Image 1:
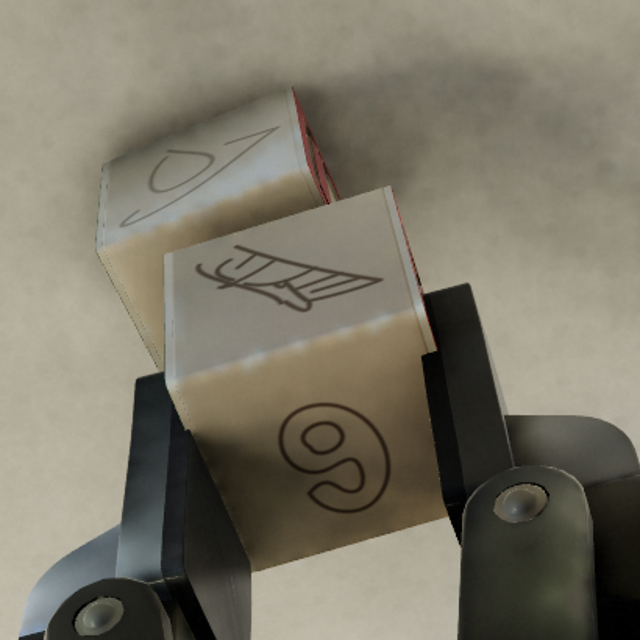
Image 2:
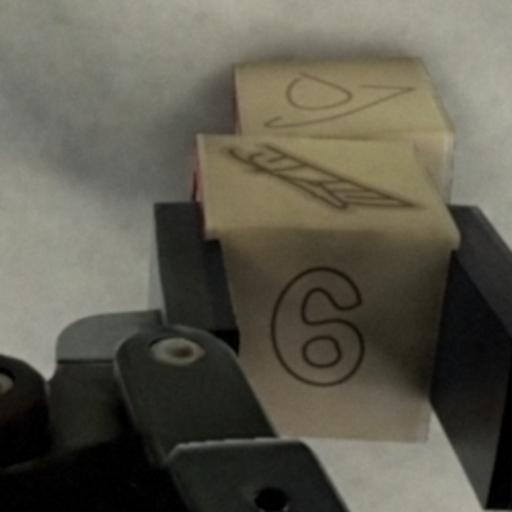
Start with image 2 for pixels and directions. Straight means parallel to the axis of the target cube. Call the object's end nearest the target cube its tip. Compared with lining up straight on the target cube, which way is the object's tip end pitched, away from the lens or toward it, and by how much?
Away from the lens, 3°
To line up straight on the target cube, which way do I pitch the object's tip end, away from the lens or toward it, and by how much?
Toward the lens, 3°
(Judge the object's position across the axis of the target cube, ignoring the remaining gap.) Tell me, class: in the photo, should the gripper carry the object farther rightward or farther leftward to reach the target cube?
It should carry it farther rightward.
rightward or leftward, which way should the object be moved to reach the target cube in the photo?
rightward
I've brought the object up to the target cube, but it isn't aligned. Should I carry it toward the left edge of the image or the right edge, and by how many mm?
The right edge, 7.2 mm
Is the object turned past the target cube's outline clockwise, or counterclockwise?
clockwise
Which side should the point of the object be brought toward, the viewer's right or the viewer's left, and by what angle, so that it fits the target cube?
The viewer's right, 2°
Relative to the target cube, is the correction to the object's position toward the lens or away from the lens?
Away from the lens
